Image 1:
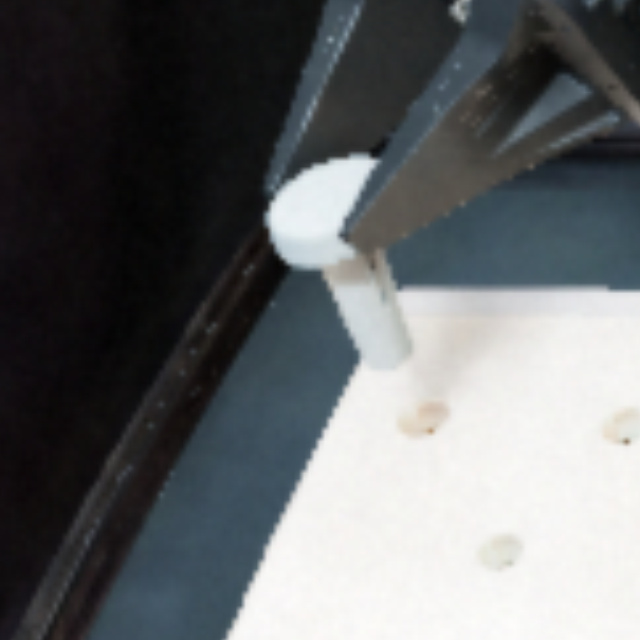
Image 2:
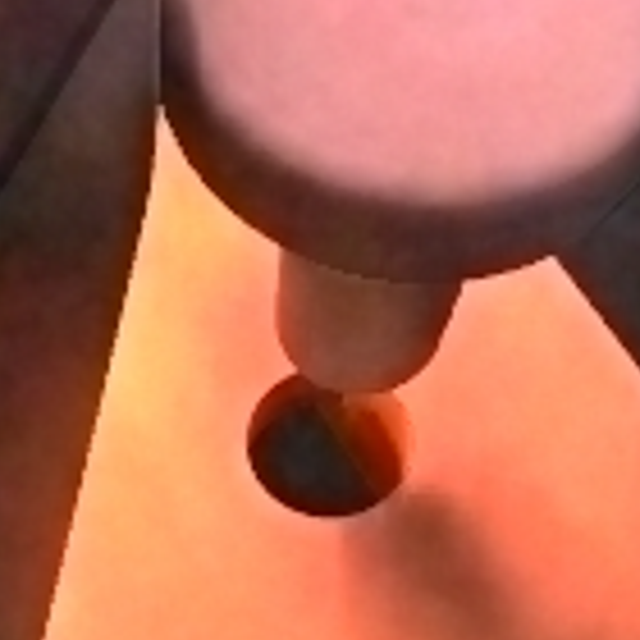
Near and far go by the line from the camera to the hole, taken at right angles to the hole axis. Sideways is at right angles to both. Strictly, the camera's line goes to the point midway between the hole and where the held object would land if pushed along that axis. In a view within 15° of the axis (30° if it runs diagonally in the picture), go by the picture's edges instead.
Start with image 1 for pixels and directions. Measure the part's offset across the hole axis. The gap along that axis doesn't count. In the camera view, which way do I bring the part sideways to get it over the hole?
To the right
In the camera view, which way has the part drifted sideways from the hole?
To the left
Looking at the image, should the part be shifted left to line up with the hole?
No
